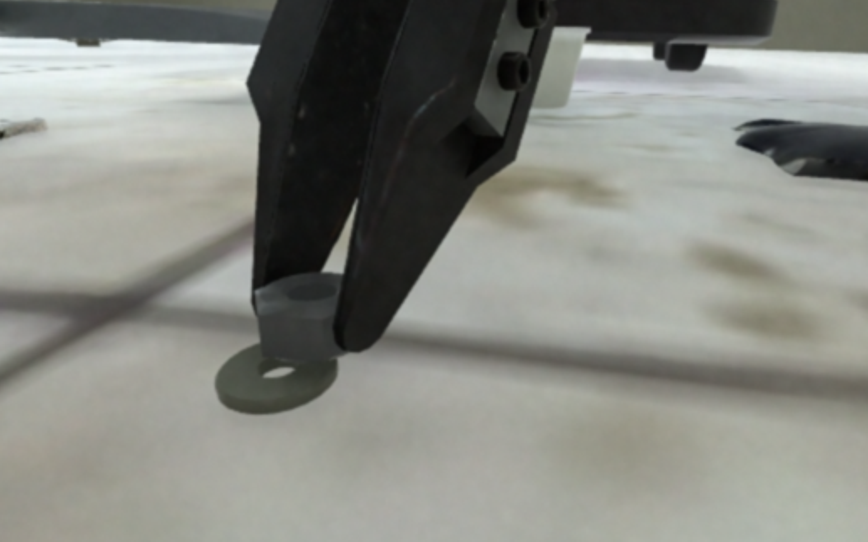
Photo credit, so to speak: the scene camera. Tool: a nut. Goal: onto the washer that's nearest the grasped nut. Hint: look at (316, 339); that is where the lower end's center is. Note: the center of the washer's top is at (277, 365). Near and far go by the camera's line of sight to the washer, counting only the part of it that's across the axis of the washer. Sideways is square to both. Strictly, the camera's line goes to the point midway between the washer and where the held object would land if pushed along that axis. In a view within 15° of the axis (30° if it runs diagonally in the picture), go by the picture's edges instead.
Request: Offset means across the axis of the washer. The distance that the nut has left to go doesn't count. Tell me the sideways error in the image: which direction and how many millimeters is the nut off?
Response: Right, 5.6 mm
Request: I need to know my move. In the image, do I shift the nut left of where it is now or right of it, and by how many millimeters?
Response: Left of it, 5.6 mm
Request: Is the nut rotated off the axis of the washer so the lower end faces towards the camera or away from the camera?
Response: Towards
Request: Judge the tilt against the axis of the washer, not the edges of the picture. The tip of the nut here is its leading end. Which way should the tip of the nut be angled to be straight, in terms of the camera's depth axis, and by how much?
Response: Away from the camera, 4°
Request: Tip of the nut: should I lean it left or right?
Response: Right.
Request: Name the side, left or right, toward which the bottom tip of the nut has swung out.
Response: left
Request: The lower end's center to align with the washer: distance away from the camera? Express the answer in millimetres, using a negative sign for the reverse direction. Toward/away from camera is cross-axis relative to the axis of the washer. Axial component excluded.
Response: -3.0
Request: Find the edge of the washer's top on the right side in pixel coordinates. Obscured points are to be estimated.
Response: (337, 354)
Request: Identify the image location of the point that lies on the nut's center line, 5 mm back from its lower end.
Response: (314, 308)
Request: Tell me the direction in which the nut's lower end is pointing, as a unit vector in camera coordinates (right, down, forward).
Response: [-0.04, 0.95, 0.31]
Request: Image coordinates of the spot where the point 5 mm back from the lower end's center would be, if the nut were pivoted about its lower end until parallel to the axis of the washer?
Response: (312, 309)
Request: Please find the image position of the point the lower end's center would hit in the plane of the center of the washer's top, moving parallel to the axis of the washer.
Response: (317, 346)
